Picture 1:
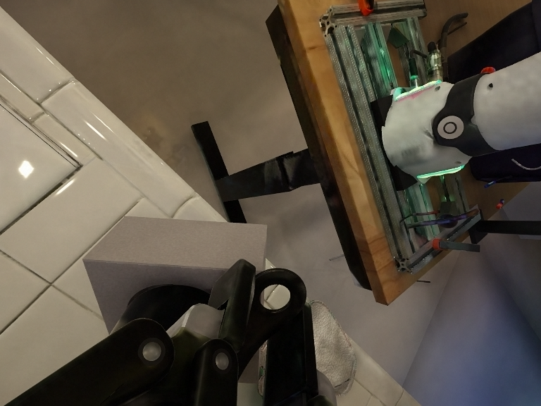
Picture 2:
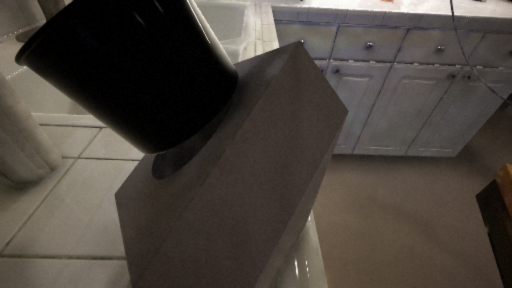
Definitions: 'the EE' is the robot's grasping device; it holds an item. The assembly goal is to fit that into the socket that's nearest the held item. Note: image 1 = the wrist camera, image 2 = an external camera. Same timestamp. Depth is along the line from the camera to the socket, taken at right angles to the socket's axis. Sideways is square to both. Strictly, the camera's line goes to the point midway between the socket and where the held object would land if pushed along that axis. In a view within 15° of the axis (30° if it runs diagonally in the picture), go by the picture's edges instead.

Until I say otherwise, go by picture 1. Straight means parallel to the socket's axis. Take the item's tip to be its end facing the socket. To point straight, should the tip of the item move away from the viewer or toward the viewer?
toward
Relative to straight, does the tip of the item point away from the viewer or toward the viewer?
away
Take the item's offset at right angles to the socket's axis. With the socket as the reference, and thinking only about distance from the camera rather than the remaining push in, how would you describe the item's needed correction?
Further from the camera
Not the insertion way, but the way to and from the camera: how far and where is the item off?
7 mm too close to the camera
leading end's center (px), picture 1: [179, 326]
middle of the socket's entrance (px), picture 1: [179, 324]
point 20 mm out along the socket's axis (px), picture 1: [169, 351]
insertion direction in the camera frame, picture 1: [0.05, -0.47, 0.88]
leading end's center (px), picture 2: [190, 110]
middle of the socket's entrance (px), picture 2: [191, 125]
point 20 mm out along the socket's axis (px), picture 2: [163, 103]
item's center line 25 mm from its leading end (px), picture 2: [158, 75]
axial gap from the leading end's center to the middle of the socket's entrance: 7 mm
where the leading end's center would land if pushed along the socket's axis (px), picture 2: [199, 117]
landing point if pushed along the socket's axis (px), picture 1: [182, 318]
